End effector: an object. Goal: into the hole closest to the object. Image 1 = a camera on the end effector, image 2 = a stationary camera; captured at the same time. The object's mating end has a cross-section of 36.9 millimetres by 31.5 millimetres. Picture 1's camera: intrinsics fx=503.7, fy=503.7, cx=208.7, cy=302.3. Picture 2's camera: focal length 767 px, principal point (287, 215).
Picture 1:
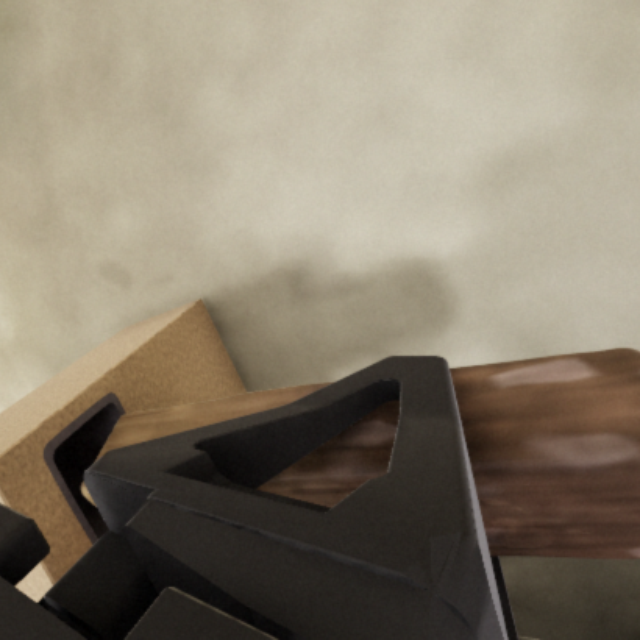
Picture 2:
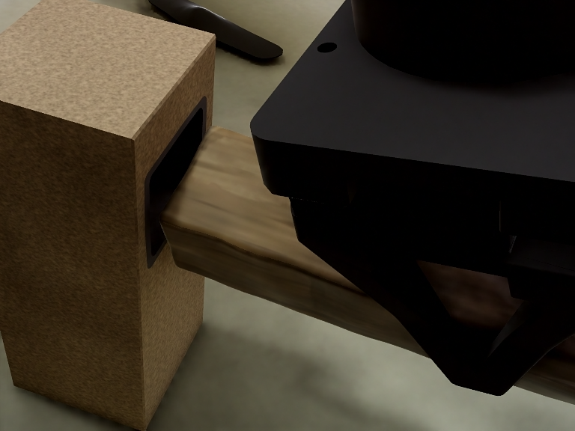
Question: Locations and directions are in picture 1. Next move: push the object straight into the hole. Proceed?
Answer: Not yet. Swing the object's rear end 4 deg up in the image, pivoting on its leading end. Roll it 18 deg clockwise, as seen from its rear end. Shift the object 3.9 mm up in the image and 2.2 mm towards the camera. Then guide it straight in.
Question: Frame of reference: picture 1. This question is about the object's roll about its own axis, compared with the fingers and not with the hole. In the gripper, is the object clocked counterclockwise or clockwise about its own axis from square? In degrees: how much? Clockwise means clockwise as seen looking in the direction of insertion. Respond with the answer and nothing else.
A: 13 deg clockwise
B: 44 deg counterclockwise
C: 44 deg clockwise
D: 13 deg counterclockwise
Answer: D
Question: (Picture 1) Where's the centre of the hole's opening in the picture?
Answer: (110, 473)
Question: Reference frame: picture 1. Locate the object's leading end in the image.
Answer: (129, 481)
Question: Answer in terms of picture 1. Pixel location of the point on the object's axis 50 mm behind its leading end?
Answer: (260, 473)
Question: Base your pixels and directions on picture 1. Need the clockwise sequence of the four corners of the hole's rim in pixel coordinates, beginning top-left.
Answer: (49, 453), (112, 398), (160, 488), (107, 557)
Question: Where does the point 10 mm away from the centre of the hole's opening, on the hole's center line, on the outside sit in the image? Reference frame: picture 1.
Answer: (131, 469)
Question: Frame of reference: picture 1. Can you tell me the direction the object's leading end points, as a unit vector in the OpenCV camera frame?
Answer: [-0.82, 0.23, 0.52]
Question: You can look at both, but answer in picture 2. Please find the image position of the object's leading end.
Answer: (190, 195)
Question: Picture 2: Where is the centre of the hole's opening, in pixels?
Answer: (177, 181)
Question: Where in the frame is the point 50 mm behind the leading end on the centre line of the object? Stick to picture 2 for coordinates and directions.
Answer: (347, 249)
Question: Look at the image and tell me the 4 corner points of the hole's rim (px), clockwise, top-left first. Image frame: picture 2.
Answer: (203, 102), (200, 184), (150, 261), (148, 177)
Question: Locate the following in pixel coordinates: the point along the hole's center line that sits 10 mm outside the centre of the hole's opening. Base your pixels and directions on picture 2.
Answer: (207, 190)
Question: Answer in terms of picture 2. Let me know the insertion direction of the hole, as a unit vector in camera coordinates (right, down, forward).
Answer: [-0.95, -0.28, 0.15]
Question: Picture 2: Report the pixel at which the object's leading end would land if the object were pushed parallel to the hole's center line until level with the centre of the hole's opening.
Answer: (171, 189)
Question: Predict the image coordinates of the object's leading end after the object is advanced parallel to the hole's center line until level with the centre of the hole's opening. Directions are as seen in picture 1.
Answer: (116, 484)
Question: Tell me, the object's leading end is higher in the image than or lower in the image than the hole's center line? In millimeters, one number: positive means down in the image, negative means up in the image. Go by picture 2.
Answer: 3.0
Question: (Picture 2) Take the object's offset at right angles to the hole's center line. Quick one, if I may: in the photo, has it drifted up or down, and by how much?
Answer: Down, 3.0 mm
